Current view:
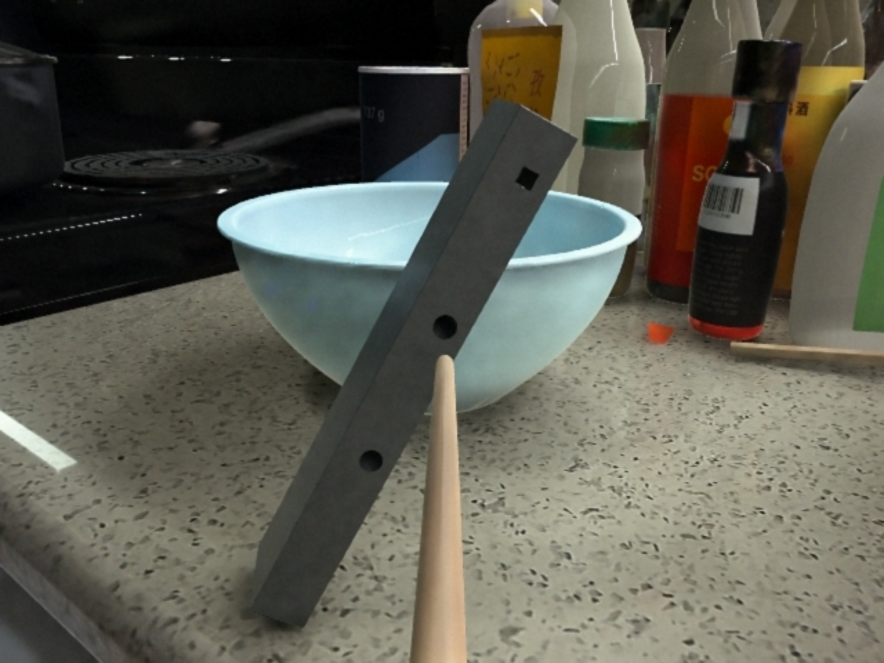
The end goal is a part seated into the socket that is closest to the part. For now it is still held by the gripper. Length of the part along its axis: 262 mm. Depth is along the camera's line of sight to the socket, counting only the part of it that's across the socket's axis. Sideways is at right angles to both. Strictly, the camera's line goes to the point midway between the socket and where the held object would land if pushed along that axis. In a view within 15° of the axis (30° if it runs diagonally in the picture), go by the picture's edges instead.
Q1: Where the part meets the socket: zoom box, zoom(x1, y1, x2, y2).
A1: zoom(360, 270, 520, 430)
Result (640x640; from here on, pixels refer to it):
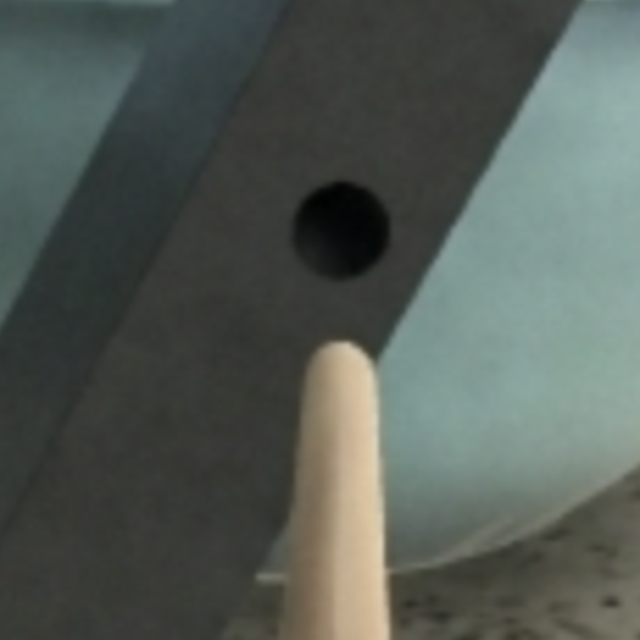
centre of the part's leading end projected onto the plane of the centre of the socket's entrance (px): (283, 218)
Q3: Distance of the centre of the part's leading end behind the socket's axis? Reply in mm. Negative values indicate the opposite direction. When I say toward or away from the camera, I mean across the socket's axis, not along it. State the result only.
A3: -2.2
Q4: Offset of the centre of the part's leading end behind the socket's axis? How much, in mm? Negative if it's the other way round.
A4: -2.2
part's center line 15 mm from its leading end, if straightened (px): (385, 478)
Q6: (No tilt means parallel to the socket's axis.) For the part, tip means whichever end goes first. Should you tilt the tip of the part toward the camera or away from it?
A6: toward
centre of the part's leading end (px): (340, 363)
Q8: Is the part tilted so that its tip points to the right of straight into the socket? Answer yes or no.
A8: yes
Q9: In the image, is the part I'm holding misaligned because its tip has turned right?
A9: Yes
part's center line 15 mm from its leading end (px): (337, 477)
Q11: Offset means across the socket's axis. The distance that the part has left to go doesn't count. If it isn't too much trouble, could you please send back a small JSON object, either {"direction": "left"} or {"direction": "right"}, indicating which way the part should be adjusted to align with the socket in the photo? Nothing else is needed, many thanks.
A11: {"direction": "right"}
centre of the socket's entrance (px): (340, 231)
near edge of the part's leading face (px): (328, 335)
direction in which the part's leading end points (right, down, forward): [0.01, -0.33, 0.94]
